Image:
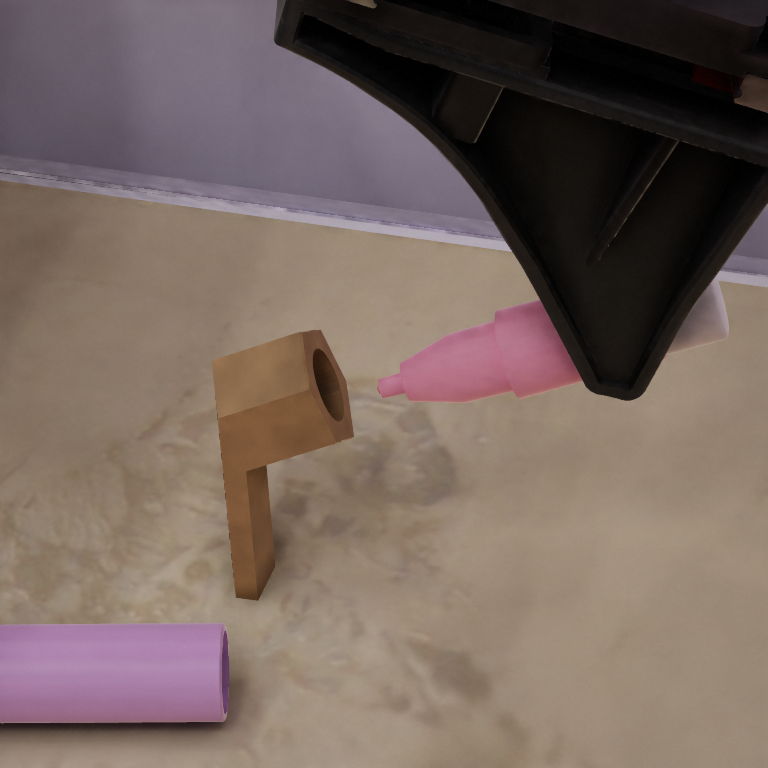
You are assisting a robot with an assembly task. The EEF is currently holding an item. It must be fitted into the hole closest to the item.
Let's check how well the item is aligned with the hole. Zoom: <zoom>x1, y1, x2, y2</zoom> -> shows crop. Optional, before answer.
<zoom>230, 320, 550, 640</zoom>
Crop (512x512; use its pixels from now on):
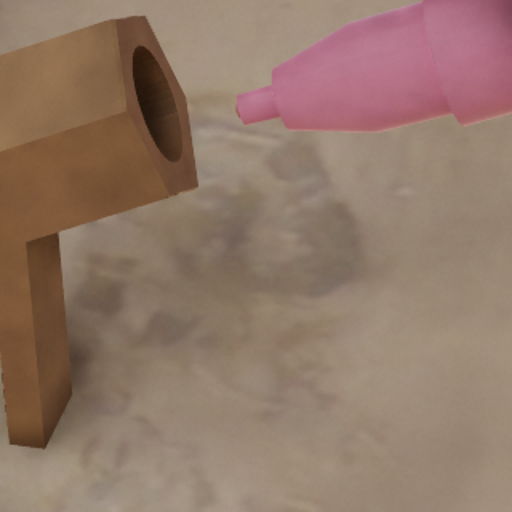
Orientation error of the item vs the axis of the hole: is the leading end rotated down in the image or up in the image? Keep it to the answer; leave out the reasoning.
Up
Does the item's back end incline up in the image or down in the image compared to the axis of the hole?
Down
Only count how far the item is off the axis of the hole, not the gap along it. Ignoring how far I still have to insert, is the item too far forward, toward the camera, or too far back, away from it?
It's too far forward.
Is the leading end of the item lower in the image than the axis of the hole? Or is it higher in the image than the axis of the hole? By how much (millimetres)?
Lower, 4.3 mm
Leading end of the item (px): (235, 111)
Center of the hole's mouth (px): (157, 104)
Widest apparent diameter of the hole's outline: 123 px
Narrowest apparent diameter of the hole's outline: 35 px
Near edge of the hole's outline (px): (140, 109)
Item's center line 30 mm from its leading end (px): (439, 57)
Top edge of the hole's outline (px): (138, 45)
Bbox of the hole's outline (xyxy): [132, 45, 182, 162]
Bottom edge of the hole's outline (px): (176, 162)
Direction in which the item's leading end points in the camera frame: [-0.94, 0.25, 0.24]
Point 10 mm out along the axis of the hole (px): (222, 83)
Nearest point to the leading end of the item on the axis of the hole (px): (228, 81)
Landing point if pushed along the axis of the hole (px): (164, 134)
